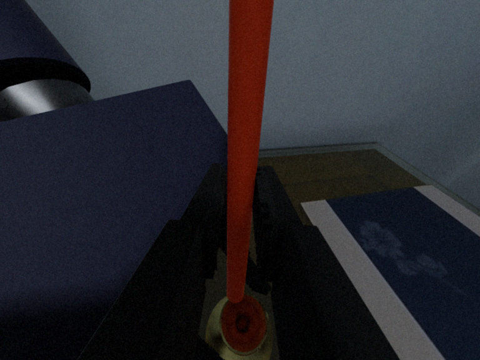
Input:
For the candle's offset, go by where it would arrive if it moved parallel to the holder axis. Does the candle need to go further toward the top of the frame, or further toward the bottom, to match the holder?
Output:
Further toward the bottom

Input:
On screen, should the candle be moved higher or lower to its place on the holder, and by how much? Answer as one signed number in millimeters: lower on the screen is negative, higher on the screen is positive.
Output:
-11 mm

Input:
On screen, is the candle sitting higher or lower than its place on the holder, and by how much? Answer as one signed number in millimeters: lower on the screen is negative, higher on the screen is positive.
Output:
+11 mm

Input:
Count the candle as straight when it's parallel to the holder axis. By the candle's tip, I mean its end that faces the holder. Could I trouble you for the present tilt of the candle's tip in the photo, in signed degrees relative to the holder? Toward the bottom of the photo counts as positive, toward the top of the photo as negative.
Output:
+11°

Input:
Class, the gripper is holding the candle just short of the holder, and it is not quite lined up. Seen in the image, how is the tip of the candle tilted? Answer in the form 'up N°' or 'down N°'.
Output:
down 11°

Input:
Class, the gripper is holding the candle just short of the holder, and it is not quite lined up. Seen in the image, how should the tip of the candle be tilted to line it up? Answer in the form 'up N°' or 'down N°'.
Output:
up 11°

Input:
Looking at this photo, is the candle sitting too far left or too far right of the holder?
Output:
It's sitting too far left.
